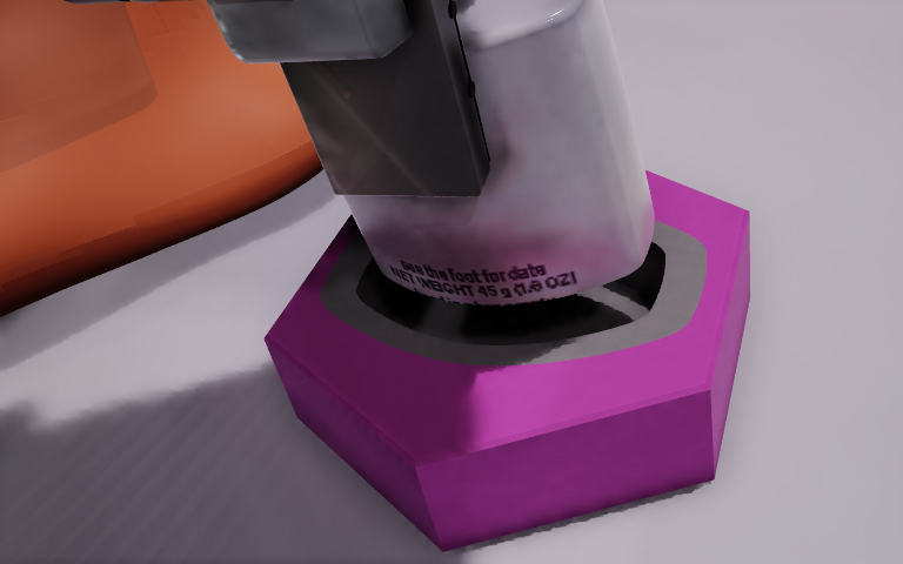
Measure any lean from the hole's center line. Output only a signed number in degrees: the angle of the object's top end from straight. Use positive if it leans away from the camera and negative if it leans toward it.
-5
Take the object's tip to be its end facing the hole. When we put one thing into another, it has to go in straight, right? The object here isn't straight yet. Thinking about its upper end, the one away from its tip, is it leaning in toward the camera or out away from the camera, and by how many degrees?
In toward the camera, 5 degrees.
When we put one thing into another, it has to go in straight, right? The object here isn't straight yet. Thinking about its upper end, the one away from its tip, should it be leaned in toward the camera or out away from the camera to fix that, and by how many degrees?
Out away from the camera, 5 degrees.
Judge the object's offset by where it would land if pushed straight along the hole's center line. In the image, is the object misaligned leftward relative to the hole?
No
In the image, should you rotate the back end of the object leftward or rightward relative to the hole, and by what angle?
Rightward, 7°
